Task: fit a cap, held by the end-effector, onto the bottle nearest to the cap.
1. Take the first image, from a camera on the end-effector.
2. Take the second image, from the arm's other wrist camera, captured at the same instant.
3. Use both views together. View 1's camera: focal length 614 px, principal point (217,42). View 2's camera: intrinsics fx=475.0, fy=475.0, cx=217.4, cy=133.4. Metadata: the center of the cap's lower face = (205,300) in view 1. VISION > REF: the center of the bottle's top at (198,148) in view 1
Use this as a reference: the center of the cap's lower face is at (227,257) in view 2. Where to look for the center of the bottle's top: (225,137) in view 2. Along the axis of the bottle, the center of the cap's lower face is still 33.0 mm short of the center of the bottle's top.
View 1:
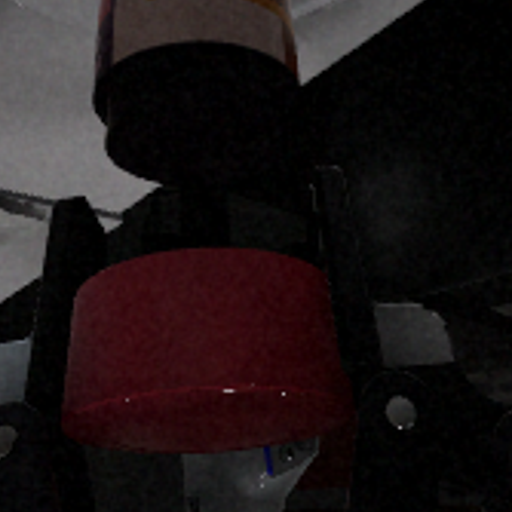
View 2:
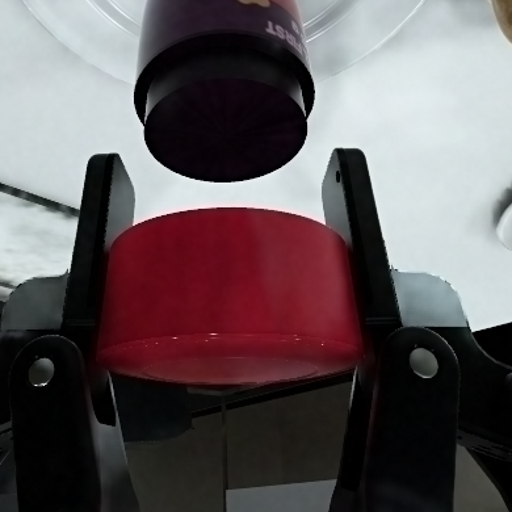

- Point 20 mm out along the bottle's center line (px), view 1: (200,235)
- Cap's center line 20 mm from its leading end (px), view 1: (208,419)
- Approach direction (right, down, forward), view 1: [-0.04, -0.80, 0.60]
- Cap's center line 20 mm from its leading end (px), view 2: (229,359)
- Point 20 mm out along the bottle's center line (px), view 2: (228,204)
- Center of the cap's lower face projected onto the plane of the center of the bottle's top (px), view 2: (223,137)
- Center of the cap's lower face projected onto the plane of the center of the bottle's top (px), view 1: (200,147)
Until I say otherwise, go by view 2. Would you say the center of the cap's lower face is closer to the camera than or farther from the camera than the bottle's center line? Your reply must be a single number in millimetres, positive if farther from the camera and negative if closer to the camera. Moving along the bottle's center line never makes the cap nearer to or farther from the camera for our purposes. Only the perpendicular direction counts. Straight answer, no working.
0
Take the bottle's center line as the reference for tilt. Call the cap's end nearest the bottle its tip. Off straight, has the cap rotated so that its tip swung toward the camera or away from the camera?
Toward the camera
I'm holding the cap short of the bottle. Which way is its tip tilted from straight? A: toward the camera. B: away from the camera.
A
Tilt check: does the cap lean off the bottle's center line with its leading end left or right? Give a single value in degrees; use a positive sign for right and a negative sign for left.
1
